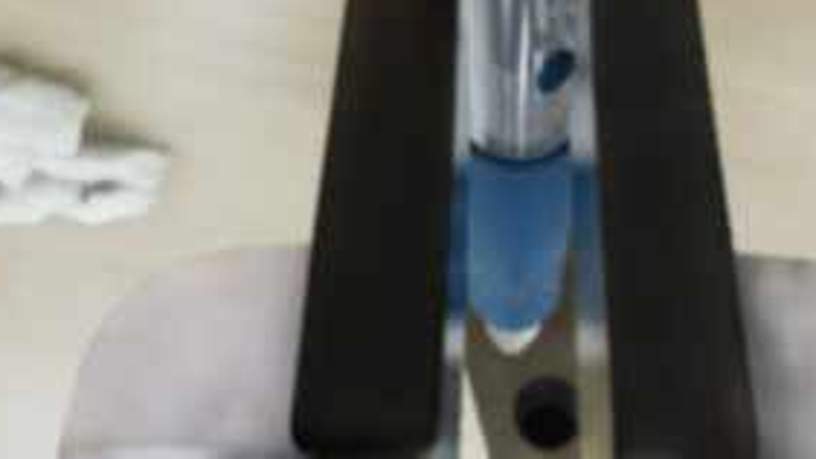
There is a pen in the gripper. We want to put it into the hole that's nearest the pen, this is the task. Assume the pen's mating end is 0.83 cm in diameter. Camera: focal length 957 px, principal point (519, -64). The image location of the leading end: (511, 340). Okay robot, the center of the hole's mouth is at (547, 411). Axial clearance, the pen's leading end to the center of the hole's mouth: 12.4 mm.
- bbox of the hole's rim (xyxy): [512, 375, 581, 449]
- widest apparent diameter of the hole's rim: 74 px
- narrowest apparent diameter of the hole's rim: 68 px
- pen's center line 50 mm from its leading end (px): (512, 151)
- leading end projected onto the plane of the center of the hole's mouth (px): (517, 371)
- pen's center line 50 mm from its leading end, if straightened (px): (480, 151)

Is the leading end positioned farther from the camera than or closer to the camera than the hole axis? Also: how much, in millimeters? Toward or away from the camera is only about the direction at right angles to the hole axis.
farther, 5.9 mm

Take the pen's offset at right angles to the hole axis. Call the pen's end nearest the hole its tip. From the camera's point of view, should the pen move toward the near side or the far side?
Toward the near side.

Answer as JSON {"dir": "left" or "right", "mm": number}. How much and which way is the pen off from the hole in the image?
{"dir": "left", "mm": 3.4}

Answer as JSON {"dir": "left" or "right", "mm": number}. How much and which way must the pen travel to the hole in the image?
{"dir": "right", "mm": 3.4}
